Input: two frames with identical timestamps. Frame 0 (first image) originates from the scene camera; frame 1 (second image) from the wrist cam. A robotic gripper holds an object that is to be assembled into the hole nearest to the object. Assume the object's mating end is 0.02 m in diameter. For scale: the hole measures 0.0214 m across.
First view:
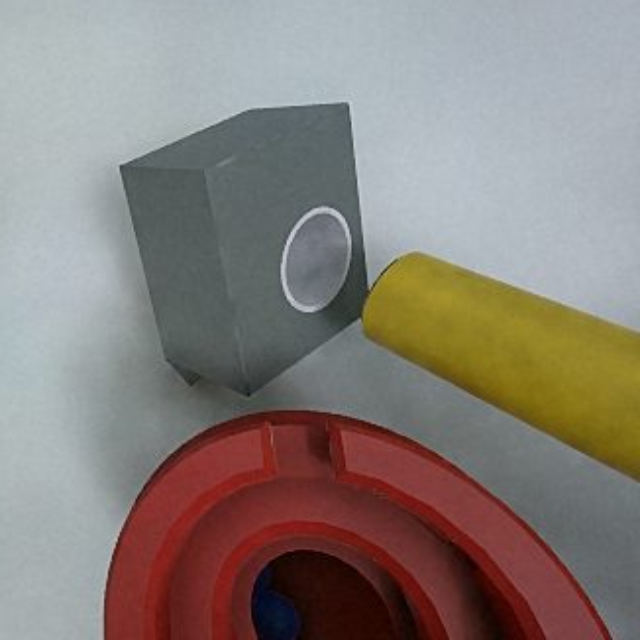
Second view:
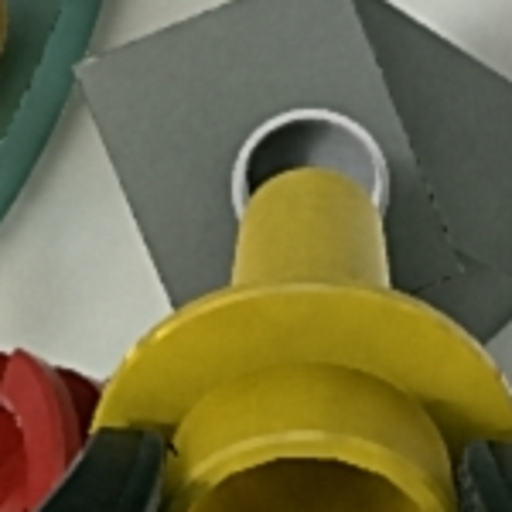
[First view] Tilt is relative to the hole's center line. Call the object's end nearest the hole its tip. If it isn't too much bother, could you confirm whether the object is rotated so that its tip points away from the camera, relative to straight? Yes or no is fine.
No

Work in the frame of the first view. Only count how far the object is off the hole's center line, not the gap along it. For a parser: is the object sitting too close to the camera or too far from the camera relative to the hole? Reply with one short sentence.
It is too far from the camera.

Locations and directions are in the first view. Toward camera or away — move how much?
0.8 mm toward the camera.

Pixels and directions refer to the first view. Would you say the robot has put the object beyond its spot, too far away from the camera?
Yes

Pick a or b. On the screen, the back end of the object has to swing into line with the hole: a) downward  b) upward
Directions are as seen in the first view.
b

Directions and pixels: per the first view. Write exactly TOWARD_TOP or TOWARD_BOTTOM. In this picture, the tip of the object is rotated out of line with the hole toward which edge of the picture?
TOWARD_TOP

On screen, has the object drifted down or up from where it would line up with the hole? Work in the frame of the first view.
Down

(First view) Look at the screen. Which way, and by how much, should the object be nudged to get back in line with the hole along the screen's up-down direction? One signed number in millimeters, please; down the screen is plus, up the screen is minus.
-4.3 mm

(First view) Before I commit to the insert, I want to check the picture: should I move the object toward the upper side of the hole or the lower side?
Move it toward the upper side in the picture.
